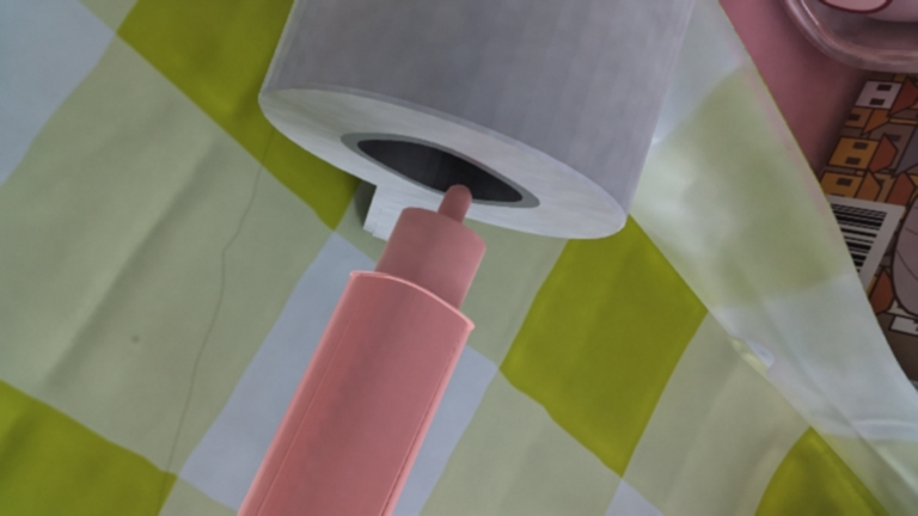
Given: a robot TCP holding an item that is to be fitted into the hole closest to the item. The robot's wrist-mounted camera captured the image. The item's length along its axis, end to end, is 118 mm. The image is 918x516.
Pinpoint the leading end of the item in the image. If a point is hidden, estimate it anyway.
(463, 186)

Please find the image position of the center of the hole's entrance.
(439, 171)

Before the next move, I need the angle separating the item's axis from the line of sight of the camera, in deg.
69

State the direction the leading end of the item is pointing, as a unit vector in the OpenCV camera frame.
[0.39, -0.88, 0.29]

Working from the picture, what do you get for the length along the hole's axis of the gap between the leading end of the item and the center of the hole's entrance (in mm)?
1.1

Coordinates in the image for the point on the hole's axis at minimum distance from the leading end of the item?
(436, 180)

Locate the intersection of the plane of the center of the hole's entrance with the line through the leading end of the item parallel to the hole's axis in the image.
(466, 177)

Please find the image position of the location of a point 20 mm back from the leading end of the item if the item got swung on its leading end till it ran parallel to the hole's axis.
(411, 338)

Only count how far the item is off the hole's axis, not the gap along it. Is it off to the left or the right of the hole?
right

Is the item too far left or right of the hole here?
right

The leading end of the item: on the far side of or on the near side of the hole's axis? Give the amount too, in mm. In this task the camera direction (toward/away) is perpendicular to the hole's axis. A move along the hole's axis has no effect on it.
1.8 mm to the near side

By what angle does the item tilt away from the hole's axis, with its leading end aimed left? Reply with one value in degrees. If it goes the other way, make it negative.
-5

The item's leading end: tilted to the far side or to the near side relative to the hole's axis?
Far side
